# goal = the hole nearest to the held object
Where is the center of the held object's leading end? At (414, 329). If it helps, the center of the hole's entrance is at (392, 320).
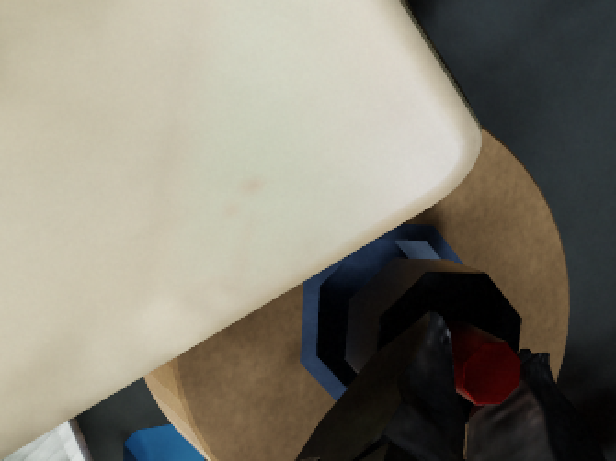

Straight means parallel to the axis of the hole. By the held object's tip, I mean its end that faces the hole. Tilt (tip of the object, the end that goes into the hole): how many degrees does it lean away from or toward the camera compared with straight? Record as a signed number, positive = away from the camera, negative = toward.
4.1°
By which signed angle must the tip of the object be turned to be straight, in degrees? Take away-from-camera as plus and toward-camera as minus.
-4.1°
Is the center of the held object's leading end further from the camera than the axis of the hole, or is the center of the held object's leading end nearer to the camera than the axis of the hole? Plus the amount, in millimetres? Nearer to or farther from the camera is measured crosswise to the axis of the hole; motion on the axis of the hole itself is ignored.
0.5 mm further
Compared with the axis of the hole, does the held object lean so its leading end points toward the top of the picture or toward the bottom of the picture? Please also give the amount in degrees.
5.8° up
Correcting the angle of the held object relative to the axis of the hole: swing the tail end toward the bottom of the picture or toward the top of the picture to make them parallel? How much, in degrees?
5.8° up
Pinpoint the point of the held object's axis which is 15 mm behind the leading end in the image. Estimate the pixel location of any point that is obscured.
(452, 350)
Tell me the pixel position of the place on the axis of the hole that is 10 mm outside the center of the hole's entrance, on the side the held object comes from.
(420, 328)
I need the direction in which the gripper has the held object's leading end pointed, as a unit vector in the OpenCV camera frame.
[-0.36, -0.19, 0.92]
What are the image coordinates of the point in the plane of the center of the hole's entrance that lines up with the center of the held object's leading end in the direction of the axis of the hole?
(394, 323)
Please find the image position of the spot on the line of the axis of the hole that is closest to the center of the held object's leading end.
(412, 326)
